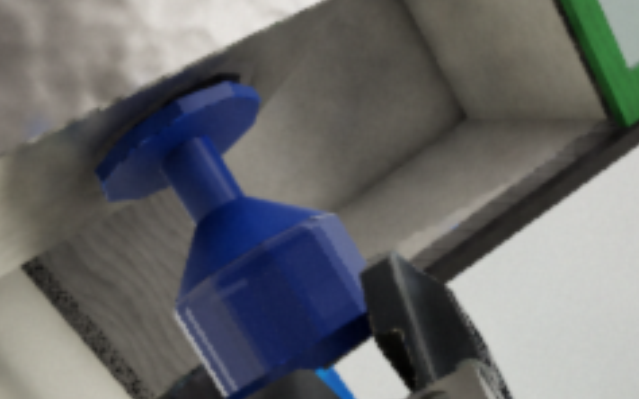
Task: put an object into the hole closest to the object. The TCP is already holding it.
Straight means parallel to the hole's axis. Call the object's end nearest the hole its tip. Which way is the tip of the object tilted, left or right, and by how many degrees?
Right, 4 degrees
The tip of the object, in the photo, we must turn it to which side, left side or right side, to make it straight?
left
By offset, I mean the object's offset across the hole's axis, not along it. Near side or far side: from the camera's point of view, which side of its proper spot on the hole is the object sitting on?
Near side
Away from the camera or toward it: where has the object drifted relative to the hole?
Toward it
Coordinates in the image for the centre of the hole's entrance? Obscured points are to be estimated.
(168, 129)
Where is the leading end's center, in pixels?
(175, 137)
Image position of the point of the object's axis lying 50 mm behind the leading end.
(285, 316)
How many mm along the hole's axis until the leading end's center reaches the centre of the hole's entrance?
4.6 mm
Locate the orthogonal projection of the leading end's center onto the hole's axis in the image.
(179, 144)
